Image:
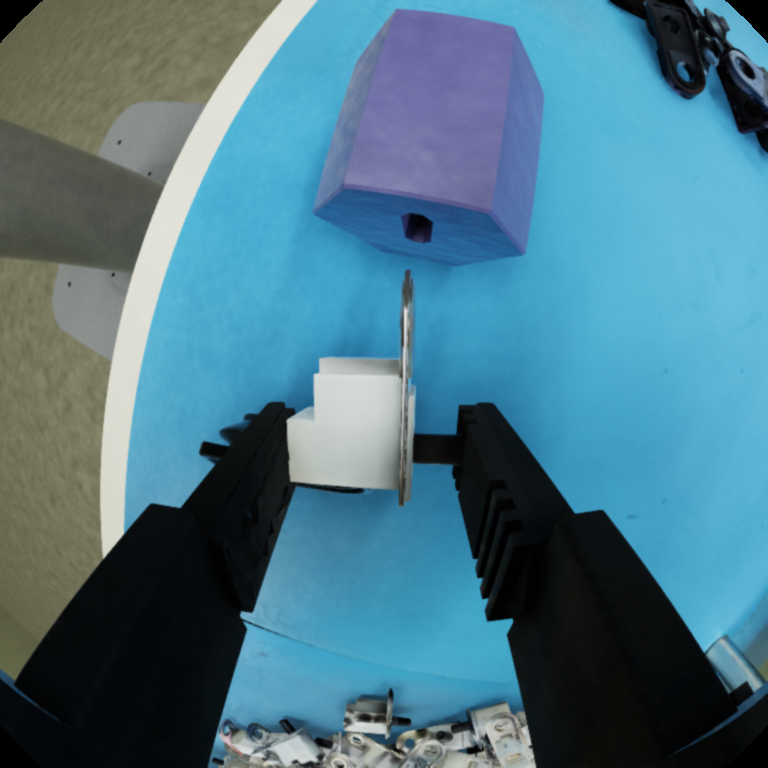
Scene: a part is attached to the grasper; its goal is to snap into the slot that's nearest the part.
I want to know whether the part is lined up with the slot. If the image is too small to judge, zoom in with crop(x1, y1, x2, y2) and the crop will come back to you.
crop(240, 150, 650, 560)
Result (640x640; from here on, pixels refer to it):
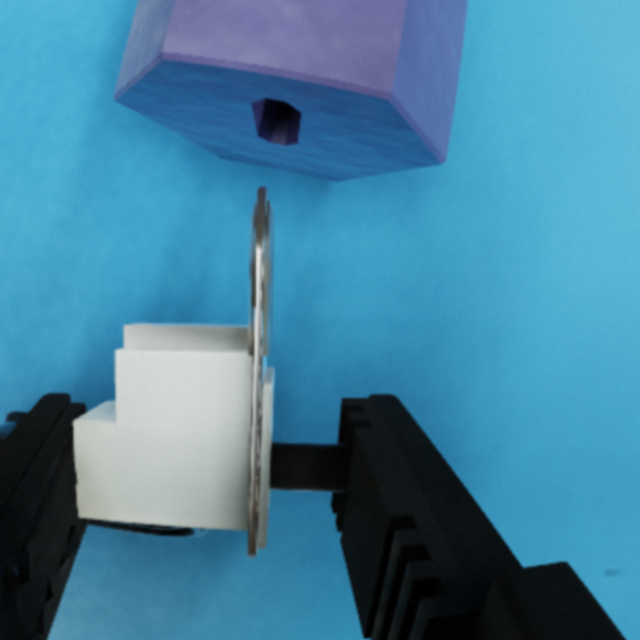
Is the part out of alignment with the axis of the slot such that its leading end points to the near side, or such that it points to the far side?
far side
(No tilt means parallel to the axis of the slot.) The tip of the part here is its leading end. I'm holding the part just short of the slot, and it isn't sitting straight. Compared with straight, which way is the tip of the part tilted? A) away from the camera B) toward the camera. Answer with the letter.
A
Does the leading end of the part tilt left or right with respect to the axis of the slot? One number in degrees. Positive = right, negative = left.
-11
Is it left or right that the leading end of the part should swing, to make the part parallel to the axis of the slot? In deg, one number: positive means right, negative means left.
11
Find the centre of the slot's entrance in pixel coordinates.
(277, 125)
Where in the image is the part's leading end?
(263, 188)
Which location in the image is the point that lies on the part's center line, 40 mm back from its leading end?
(255, 523)
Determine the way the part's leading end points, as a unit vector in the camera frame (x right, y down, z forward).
[0.02, -0.99, -0.12]
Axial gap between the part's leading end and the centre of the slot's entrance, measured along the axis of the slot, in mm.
7.8 mm
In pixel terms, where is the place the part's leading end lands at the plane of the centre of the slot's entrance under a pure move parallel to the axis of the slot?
(276, 125)
